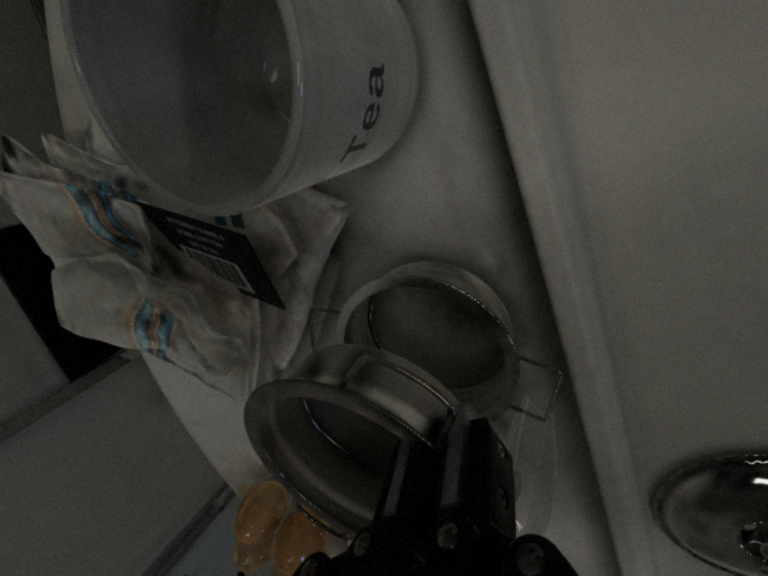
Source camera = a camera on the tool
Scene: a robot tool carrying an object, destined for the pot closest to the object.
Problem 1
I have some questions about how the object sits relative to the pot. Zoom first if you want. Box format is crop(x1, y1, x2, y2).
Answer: crop(250, 190, 550, 490)
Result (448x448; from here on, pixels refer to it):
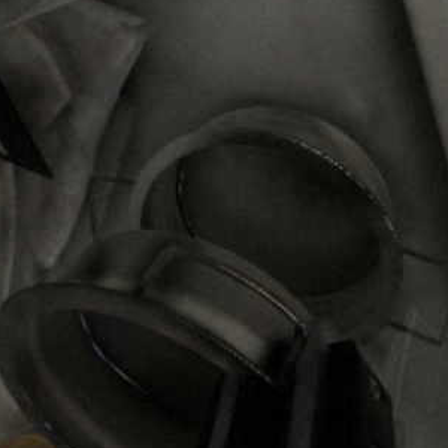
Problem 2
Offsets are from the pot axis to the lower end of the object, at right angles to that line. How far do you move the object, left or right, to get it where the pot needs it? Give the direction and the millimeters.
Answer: 3.9 mm right
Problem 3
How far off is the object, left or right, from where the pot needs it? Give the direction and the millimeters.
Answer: 3.9 mm left
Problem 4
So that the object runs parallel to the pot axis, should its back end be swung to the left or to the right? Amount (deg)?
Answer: 0°
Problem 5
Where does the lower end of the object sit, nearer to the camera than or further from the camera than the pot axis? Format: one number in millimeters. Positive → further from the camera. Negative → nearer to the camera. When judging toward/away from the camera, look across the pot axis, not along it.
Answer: 4.0
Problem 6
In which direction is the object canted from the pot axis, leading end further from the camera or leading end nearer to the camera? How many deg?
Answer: Nearer, 6°
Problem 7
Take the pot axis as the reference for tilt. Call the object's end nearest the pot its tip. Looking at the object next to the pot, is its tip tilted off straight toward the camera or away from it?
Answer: Its tip is tilted off toward the camera.
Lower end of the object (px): [196, 340]
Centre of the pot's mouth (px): [252, 257]
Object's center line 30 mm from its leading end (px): [148, 432]
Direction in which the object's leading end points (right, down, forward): [0.40, -0.51, 0.76]
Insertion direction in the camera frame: [0.37, -0.44, 0.82]
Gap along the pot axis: 38.9 mm
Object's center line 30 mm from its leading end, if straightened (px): [151, 427]
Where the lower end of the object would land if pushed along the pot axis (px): [238, 260]
